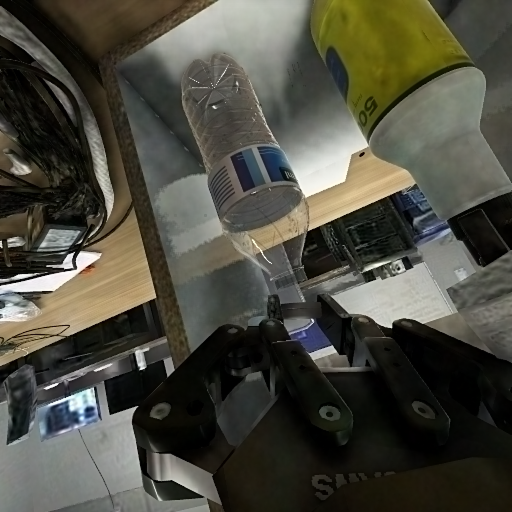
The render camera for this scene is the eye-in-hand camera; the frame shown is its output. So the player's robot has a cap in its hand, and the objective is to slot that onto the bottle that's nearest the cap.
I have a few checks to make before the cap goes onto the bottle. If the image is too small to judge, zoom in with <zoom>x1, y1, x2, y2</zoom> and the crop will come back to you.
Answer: <zoom>240, 240, 340, 340</zoom>
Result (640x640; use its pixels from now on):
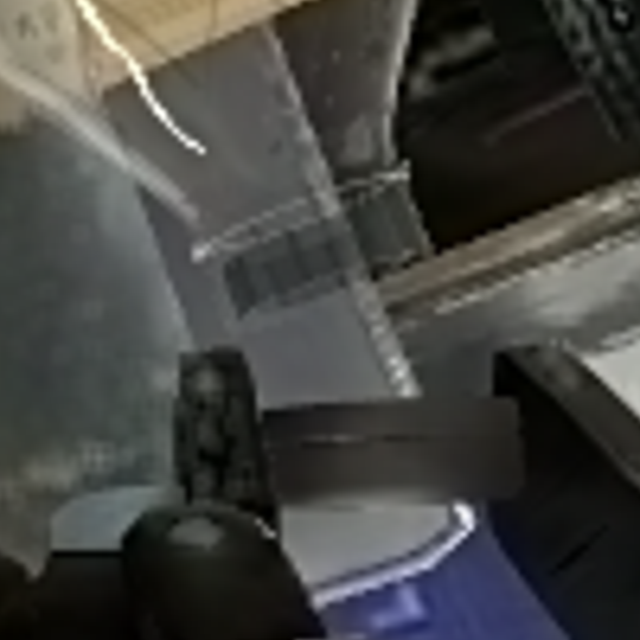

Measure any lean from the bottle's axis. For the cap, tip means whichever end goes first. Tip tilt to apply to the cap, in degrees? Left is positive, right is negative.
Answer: +17.2°

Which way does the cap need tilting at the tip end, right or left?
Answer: Left

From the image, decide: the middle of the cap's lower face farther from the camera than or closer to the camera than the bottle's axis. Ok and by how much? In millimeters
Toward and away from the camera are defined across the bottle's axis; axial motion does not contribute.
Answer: Unclear from this view: somewhere between 23.0 mm closer and 5.0 mm farther. A closer look or another angle would help.
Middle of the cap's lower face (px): (381, 405)
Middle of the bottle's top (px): (327, 286)
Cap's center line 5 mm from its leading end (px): (385, 456)
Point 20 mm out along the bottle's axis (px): (397, 461)
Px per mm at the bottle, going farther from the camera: 0.9
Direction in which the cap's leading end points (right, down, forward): [-0.05, -0.97, 0.23]
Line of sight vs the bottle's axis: 84.3°
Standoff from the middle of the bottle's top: 14.2 mm
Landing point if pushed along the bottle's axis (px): (328, 272)
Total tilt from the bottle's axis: 17.2°
